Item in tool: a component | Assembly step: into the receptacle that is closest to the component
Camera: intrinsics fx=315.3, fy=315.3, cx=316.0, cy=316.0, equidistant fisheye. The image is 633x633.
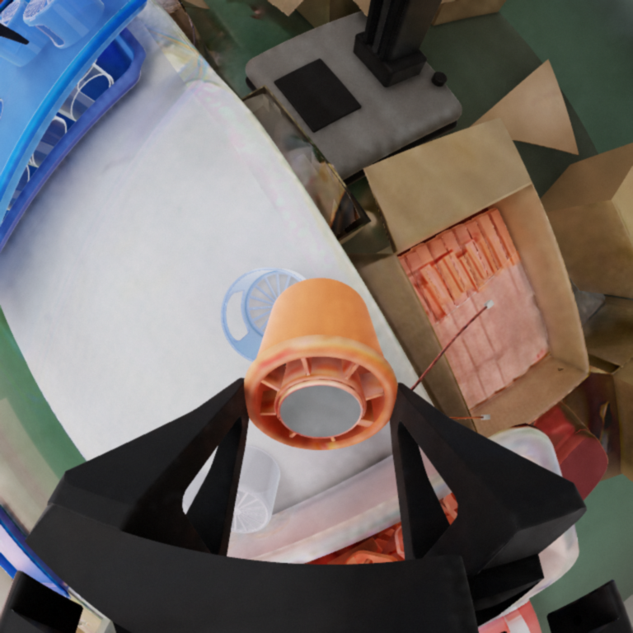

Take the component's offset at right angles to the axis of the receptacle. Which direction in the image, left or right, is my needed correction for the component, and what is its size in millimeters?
Left, 28.8 mm
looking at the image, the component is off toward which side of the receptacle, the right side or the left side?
the right side
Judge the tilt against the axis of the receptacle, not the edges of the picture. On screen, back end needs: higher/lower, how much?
Higher, 23°
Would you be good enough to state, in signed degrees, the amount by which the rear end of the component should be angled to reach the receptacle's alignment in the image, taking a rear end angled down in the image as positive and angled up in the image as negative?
-23°
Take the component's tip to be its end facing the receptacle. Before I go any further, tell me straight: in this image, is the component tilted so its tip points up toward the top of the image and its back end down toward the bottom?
Yes
